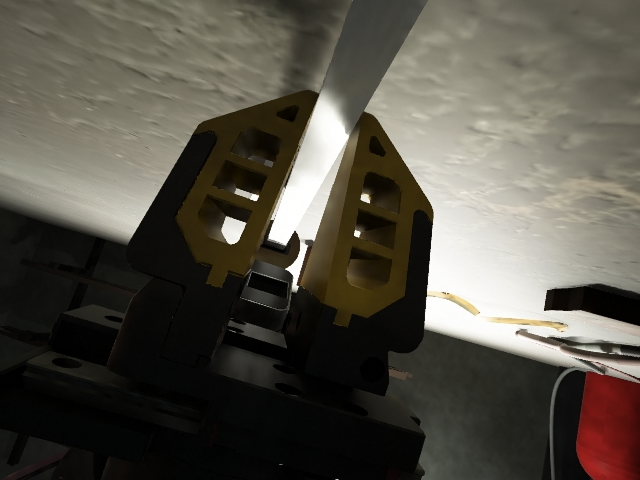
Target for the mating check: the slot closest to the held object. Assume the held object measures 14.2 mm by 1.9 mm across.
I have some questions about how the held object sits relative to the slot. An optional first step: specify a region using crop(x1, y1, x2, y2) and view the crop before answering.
crop(220, 190, 320, 290)
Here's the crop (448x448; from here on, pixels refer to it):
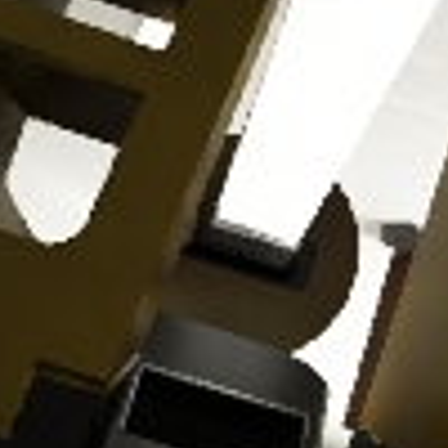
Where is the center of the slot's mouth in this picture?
(244, 247)
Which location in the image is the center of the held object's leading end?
(253, 232)
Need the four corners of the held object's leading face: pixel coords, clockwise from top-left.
(213, 214), (297, 239), (294, 250), (210, 225)
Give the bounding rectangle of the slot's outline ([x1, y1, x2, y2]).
[181, 209, 306, 285]
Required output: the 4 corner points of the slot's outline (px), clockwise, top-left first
(195, 209), (306, 244), (294, 285), (181, 250)
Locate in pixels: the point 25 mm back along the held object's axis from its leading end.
(271, 194)
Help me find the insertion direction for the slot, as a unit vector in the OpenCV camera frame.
[-0.18, 0.14, 0.97]
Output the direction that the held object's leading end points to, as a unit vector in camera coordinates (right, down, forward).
[-0.21, 0.23, 0.95]
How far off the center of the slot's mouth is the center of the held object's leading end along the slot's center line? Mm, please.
Can't tell exactly when looking along the axis: about 0 to 13 mm. A side view would settle it.
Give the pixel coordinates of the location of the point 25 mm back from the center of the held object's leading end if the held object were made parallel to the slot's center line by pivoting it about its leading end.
(265, 210)
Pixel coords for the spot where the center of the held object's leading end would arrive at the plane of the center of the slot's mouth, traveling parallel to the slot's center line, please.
(250, 239)
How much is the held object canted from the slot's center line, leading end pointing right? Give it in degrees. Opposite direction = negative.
-2.2
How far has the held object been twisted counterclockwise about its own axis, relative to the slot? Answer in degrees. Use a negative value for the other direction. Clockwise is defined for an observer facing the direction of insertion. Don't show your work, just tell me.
+1.0
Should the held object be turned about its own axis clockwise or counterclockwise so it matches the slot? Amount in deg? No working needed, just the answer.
1.0° clockwise
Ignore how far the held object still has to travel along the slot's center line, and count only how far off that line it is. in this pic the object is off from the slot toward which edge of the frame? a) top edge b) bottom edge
a
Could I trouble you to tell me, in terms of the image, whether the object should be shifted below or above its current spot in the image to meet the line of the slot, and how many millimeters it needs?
Below, 1.5 mm
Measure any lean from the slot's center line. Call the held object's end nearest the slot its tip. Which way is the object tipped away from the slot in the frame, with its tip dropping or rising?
dropping
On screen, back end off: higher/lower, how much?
Higher, 5.7°
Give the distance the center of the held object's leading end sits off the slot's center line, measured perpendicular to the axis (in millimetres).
1.8
